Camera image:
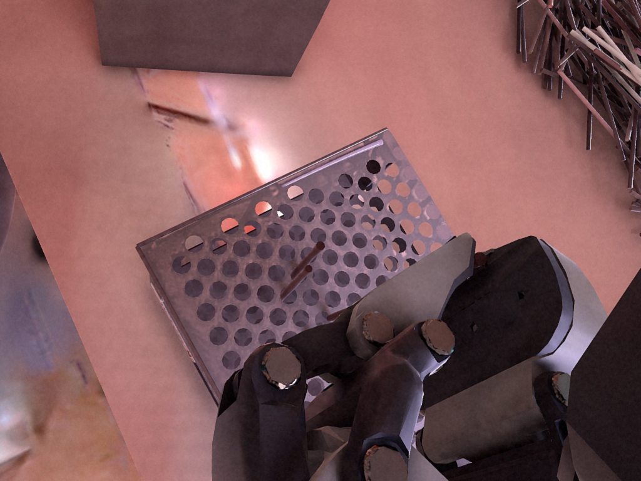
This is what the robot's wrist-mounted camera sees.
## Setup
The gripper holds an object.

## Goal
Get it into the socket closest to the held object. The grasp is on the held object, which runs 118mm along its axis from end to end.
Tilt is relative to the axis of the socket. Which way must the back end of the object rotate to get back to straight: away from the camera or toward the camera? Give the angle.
Toward the camera, 2°

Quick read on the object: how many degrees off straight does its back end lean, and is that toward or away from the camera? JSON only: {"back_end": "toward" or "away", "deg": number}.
{"back_end": "away", "deg": 2}

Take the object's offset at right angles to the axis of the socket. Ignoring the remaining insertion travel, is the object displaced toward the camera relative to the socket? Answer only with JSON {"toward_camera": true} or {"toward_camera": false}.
{"toward_camera": false}

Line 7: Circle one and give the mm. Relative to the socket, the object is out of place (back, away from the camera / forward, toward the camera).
Back, away from the camera, 3.0 mm

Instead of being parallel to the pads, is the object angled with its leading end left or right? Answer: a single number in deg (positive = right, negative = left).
0

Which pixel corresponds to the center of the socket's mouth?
[323, 320]

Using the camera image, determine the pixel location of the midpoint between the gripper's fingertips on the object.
[458, 239]

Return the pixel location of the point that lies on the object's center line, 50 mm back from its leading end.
[373, 301]

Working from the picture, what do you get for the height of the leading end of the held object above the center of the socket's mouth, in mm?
1.0 mm

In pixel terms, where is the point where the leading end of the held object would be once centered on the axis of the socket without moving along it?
[323, 319]

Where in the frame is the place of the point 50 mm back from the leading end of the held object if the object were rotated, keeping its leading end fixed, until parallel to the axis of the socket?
[370, 302]

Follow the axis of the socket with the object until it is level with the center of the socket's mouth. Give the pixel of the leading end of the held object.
[329, 318]
